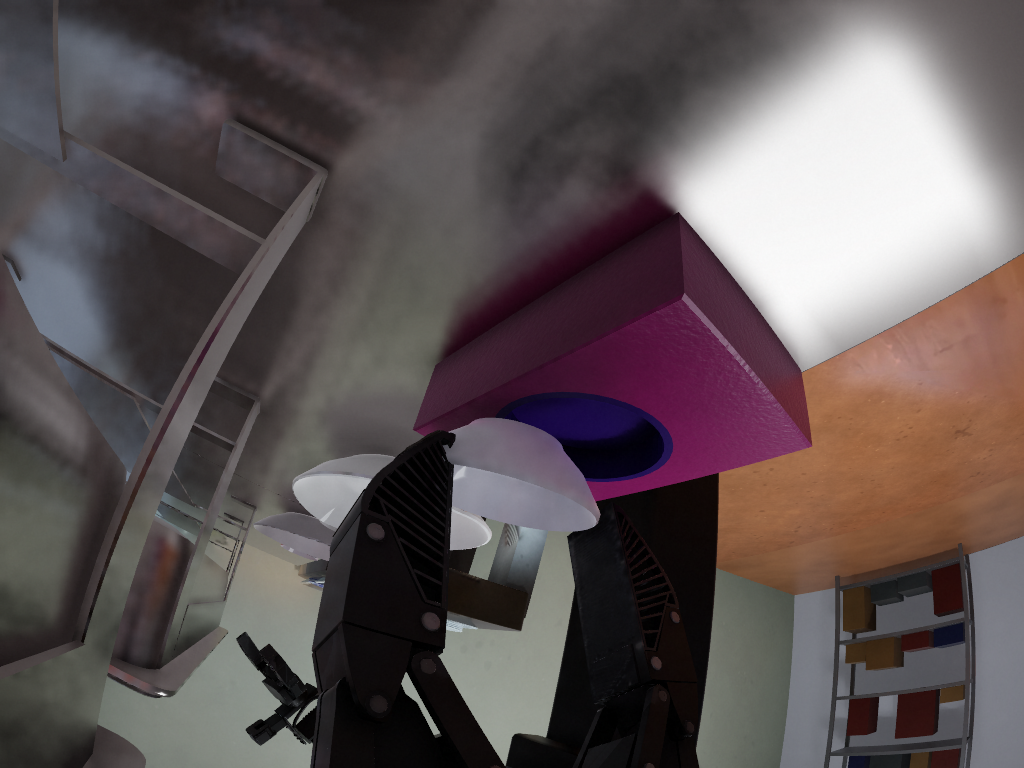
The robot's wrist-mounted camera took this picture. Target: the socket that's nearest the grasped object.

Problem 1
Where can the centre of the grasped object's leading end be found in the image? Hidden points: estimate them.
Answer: (515, 440)
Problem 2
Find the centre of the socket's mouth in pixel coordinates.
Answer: (581, 443)
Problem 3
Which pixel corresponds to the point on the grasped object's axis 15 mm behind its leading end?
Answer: (504, 478)
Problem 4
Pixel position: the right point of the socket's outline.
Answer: (661, 457)
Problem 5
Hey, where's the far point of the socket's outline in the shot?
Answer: (571, 476)
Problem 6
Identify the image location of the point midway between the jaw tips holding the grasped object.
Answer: (503, 471)
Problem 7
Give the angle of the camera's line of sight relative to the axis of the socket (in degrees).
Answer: 62
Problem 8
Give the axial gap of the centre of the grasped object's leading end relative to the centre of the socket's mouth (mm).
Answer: 7
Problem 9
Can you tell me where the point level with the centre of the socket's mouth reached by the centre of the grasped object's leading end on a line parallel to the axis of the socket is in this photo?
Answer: (519, 423)
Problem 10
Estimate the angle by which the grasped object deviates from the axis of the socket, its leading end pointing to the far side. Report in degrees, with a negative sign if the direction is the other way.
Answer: -6
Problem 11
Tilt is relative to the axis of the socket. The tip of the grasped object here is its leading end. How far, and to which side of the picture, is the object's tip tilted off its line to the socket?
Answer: 3° to the right
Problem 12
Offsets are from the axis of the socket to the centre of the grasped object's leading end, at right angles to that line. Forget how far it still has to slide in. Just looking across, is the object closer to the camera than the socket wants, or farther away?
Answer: closer
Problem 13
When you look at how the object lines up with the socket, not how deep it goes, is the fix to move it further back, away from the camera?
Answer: Yes
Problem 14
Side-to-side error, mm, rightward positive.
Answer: -25 mm
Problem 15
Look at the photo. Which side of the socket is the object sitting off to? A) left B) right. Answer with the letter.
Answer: A
